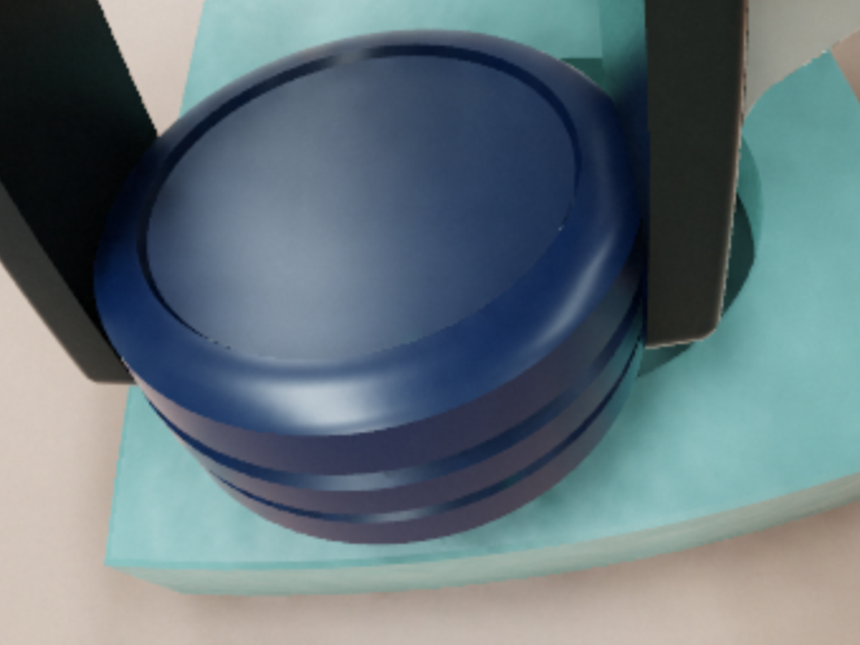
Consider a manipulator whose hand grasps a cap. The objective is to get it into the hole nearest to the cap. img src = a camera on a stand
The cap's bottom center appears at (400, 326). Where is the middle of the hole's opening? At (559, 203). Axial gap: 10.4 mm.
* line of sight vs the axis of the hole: 35 deg
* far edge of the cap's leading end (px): (363, 179)

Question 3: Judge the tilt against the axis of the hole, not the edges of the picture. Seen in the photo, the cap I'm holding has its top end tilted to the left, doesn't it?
No

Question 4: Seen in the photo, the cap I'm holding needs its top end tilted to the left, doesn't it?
Yes

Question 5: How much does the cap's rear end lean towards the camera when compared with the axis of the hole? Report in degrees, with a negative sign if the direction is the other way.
-9

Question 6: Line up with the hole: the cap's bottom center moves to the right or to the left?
right

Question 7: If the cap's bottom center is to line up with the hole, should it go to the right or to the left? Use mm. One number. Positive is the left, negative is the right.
-20
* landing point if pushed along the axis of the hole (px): (427, 368)

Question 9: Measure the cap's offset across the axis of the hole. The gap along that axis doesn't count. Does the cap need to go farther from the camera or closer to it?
Farther from the camera, by 14 mm.
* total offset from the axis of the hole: 24 mm
